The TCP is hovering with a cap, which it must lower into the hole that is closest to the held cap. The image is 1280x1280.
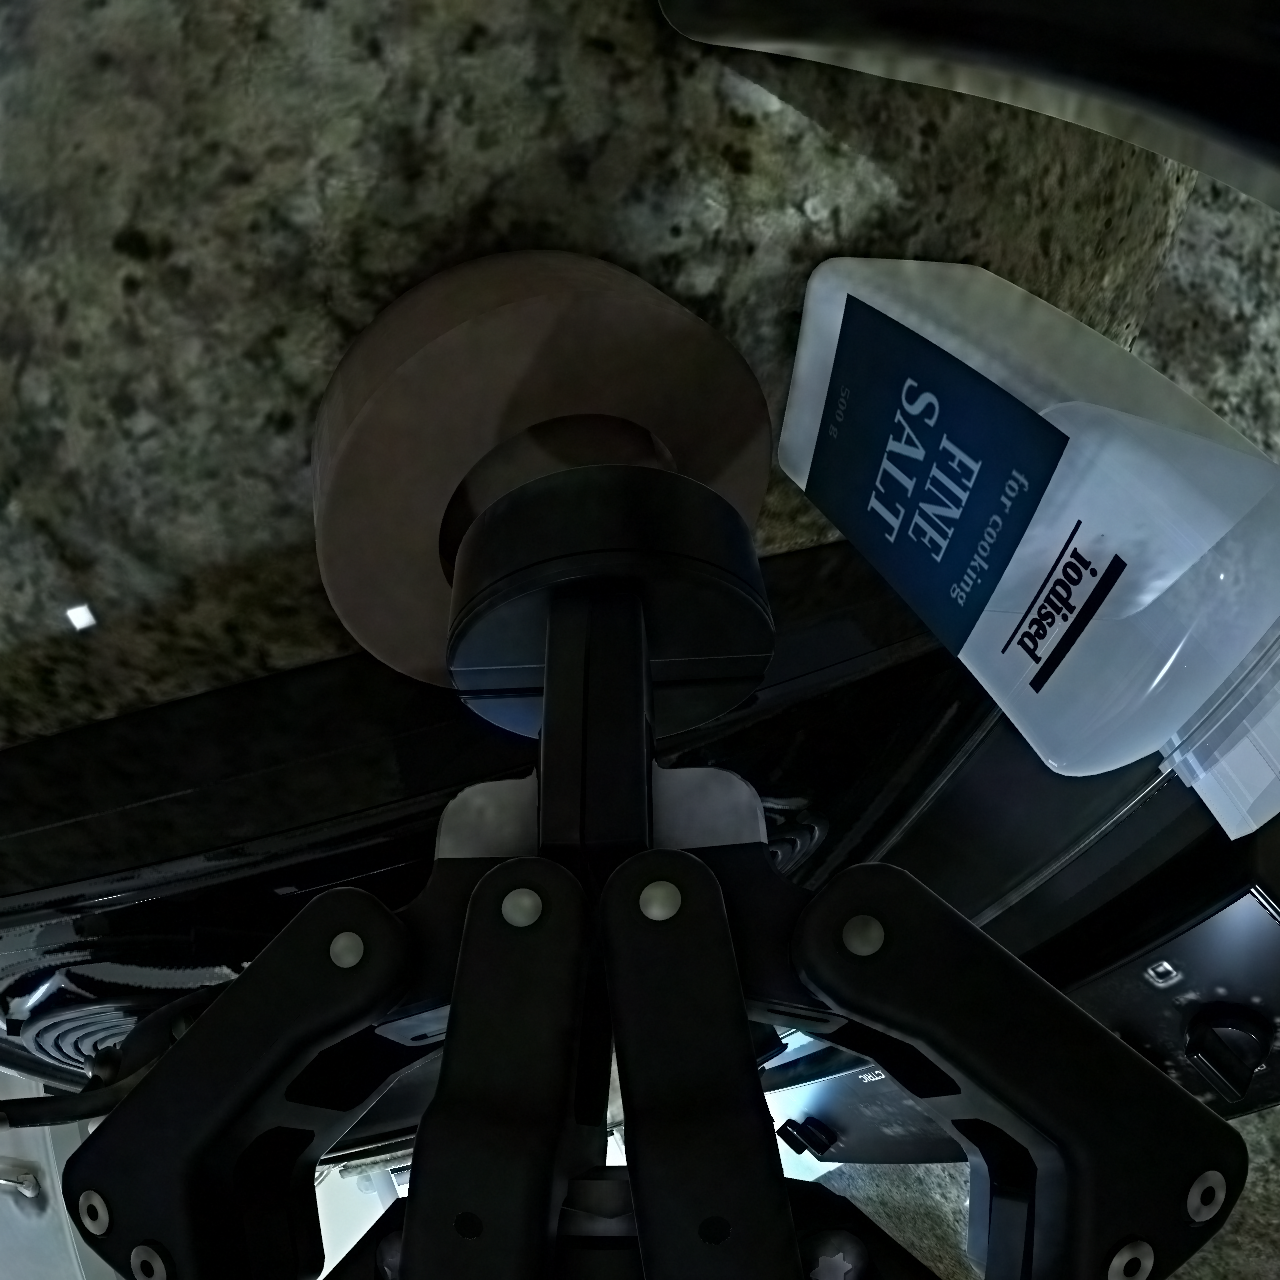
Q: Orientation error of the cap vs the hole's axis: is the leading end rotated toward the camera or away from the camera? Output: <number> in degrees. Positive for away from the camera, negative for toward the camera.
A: 0
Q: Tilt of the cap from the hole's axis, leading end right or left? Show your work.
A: Leading end at [605, 575]
10 mm back along its center line: [609, 620]
If it were straight, that would be at [627, 612]
The difference has a component of 20.0 px left
At about 5.74 px/mm, that's 20.0 / 5.74 = 3.5 mm
Its back end leans asin(3.5 / 10) = 20° that way, so its leading end points right
=> Right
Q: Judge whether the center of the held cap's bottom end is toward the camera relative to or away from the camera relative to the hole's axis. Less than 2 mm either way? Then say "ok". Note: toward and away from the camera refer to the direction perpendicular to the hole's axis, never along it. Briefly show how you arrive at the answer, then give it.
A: Leading end at [605, 575], hole at [565, 529]
Gap along the axis ≈ 24.2 mm
Pushed straight in, it lands at [562, 502]
Its miss has a component of 25.0 px toward the camera
Scale that way ≈ 3.51 px/mm
Offset = 25.0 / 3.51 = 7.1 mm
=> Toward
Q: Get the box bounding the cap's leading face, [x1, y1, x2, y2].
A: [455, 461, 753, 655]
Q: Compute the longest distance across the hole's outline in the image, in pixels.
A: 257
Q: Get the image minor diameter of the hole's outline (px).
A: 191
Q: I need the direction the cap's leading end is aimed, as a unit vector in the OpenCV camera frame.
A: [-0.09, -0.83, 0.55]
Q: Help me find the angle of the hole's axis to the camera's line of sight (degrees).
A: 42
